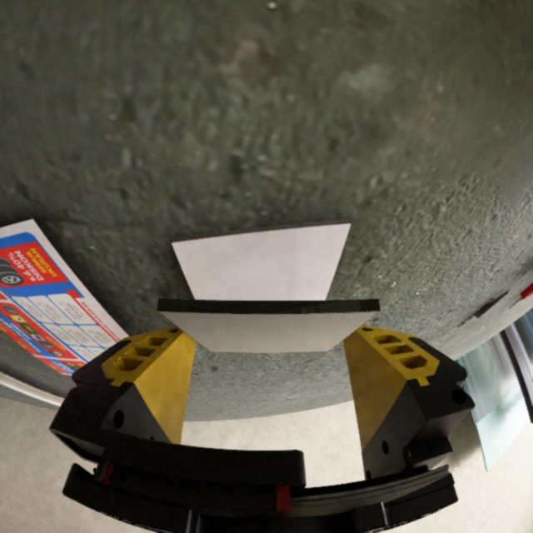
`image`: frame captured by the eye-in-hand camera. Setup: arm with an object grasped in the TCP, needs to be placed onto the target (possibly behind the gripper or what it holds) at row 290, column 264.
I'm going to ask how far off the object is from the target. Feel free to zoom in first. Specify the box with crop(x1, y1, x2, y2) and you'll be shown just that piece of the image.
crop(120, 190, 430, 500)
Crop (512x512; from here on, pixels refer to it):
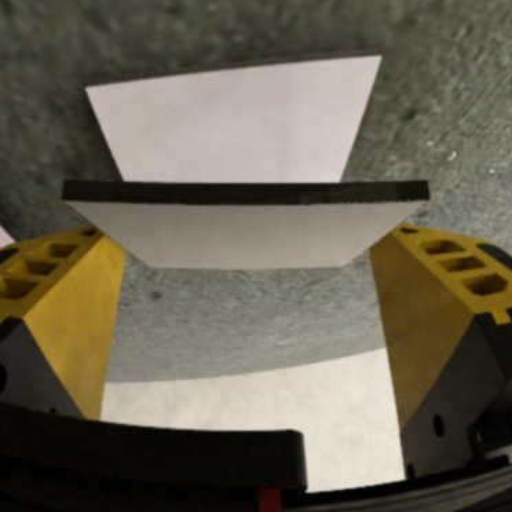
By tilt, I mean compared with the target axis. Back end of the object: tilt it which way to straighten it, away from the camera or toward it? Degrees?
Toward the camera, 10°
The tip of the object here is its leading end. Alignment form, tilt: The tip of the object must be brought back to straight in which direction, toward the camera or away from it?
The tip must be brought back 10° away from the camera.
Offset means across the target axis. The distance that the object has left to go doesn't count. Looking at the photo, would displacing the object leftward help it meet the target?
No
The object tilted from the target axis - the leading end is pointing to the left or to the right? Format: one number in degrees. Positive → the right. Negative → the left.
9
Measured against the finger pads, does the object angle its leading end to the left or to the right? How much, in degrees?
0°
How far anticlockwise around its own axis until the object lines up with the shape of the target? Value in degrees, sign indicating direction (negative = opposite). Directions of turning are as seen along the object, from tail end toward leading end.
-1
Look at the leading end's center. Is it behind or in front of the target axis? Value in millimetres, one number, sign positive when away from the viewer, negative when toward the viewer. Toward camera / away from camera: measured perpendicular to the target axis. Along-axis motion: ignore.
-0.1
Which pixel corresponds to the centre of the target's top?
(239, 165)
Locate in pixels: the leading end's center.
(247, 232)
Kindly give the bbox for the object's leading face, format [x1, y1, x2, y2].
[63, 176, 431, 256]
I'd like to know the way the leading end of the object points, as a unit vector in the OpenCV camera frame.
[0.00, -0.89, 0.46]
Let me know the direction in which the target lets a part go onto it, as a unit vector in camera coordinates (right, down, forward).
[-0.15, -0.78, 0.60]
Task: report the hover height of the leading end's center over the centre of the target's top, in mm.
24.6
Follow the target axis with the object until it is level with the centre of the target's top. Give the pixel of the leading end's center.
(236, 166)
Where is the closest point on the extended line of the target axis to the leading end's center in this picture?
(250, 232)
